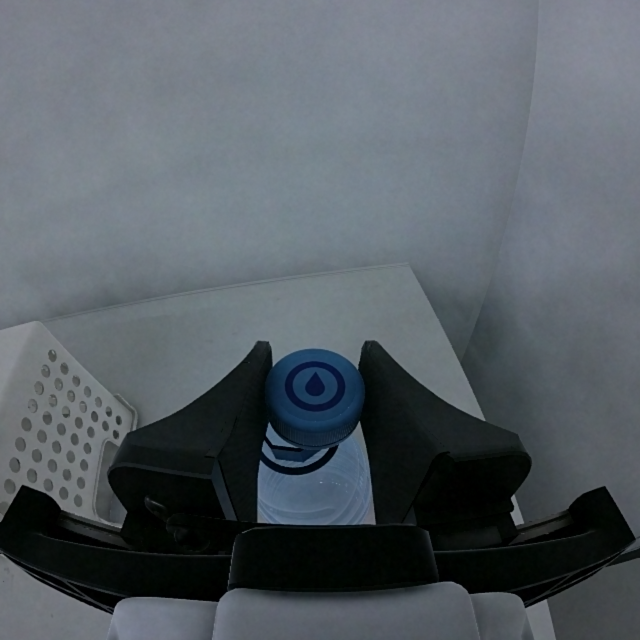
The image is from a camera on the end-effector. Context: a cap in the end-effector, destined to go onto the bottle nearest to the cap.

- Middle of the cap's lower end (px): [313, 407]
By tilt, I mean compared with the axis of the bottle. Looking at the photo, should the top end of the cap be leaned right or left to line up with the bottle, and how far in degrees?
Left, 6.2°
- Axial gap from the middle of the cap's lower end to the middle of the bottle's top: 0.0033 m
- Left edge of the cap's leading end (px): [267, 414]
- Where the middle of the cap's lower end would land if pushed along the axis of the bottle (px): [314, 411]
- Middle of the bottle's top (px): [291, 418]
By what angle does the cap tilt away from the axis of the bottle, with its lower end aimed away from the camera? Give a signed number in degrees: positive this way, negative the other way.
1.6
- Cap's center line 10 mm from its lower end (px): [314, 391]
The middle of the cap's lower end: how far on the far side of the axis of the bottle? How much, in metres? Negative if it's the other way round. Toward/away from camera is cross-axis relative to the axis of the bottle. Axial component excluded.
0.0005
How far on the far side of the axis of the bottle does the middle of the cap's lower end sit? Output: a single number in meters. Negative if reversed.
0.0005
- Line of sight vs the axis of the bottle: 29.1 degrees
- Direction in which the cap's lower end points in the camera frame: [-0.04, 0.70, 0.71]
